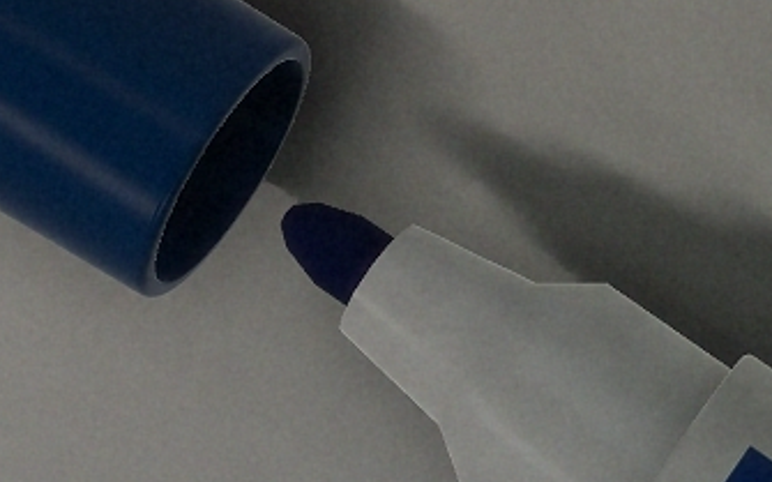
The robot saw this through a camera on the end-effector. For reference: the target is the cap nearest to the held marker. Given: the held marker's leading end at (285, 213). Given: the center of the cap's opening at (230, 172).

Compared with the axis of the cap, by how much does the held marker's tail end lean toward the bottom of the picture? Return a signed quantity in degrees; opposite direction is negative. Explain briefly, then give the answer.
Leading end at (285, 213)
20 mm back along its center line: (598, 430)
If it were straight, that would be at (612, 411)
The difference has a component of 23.0 px toward the bottom of the picture
At about 19.1 px/mm, that's 23.0 / 19.1 = 1.2 mm
Its tail end leans asin(1.2 / 20) = 3° that way, so its leading end points toward the top of the picture
So: 3
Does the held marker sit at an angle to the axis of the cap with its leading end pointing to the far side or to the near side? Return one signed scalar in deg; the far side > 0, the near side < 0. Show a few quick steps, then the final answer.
If it were straight, the held marker would be seen about 78° from end-on
It's seen about 76° from end-on
Its tail end leans 78 - 76 = 2° to the near side, so its leading end points to the far side
So: 2
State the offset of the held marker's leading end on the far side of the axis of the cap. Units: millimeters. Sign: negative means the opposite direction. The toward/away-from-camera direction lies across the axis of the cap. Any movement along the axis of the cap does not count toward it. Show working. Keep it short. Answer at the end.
Leading end at (285, 213), cap at (230, 172)
Gap along the axis ≈ 4.2 mm
Pushed straight in, it lands at (216, 171)
Its miss has a component of 12.7 px to the near side
Scale that way ≈ 4.59 px/mm
Offset = 12.7 / 4.59 = 2.8 mm
So: -2.8
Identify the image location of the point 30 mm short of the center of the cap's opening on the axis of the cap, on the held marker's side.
(708, 462)
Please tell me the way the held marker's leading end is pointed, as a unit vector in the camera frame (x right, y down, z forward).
[-0.82, -0.57, 0.02]
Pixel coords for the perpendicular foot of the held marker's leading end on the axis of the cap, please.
(297, 212)
